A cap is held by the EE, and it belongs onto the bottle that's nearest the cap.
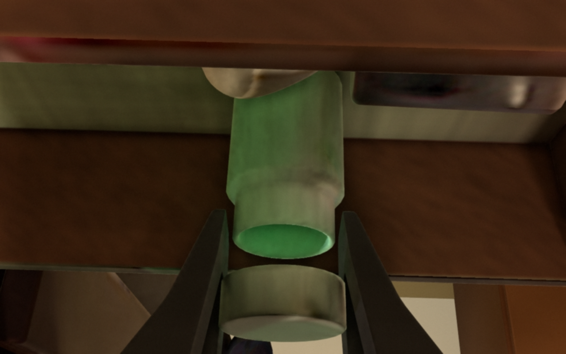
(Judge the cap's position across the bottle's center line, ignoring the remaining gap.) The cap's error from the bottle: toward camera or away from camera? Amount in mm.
Away from camera, 2.9 mm.
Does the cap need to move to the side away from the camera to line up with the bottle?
No
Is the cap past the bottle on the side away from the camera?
Yes
